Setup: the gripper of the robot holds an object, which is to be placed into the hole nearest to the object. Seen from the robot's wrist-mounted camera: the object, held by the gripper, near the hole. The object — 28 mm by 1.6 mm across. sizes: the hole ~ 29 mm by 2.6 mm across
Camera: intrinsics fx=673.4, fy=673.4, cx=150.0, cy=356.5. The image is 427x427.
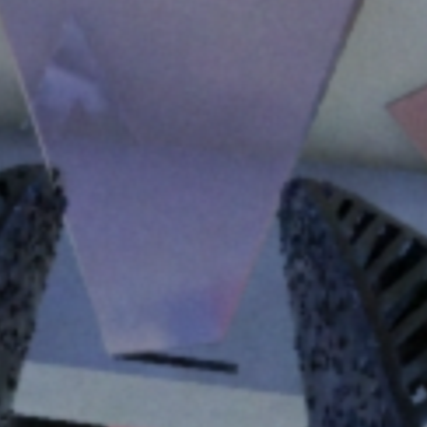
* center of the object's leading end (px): (164, 348)
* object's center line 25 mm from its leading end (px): (166, 323)
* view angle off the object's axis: 13 degrees
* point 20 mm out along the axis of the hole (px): (177, 328)
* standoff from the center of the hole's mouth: 11 mm
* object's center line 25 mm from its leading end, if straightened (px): (167, 301)
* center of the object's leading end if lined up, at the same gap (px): (176, 343)
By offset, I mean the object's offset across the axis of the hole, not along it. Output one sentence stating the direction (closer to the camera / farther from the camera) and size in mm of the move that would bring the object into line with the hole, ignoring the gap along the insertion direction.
Move it 2 mm farther from the camera.
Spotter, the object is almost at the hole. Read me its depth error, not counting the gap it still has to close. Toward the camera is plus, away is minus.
+2 mm
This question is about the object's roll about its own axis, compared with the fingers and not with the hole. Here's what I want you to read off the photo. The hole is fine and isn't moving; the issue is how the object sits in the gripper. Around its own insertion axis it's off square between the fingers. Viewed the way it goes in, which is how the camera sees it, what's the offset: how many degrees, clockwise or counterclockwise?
11 degrees counterclockwise
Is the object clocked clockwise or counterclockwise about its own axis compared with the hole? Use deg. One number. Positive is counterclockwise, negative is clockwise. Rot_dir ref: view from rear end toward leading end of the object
15
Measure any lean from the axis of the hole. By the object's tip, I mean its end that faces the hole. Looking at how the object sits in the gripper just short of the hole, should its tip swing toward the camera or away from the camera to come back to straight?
Its tip should swing 11° toward the camera.
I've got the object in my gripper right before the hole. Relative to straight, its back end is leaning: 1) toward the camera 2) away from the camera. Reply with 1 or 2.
1
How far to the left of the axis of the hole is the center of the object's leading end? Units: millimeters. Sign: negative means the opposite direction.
3
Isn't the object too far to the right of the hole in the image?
No
